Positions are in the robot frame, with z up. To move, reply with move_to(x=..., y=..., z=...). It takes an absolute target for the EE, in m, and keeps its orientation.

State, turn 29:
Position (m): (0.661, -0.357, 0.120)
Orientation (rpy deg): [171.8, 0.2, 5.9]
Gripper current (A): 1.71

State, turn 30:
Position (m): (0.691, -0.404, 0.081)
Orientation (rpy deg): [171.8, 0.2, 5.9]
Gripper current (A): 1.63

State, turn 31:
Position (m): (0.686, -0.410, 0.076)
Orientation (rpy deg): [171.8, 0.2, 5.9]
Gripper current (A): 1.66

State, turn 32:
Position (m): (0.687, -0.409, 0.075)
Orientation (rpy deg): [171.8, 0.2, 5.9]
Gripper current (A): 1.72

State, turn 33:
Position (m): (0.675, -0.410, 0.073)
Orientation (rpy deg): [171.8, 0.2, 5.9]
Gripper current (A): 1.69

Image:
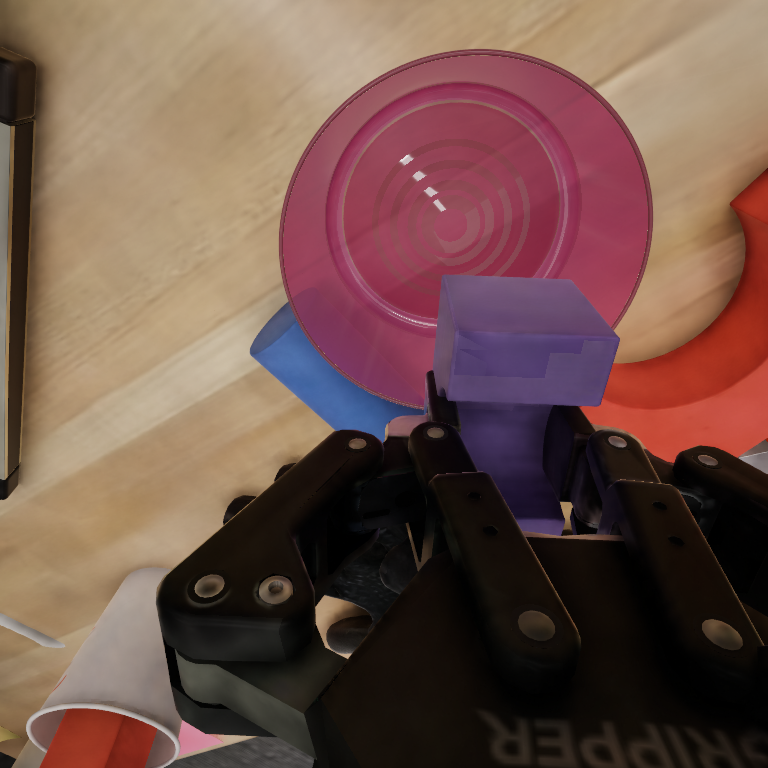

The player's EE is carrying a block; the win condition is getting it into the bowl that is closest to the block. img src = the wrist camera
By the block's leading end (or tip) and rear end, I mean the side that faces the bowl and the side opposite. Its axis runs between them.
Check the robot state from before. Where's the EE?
(0.675, -0.410, 0.073)
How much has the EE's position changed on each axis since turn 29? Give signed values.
(0.014, -0.053, -0.047)
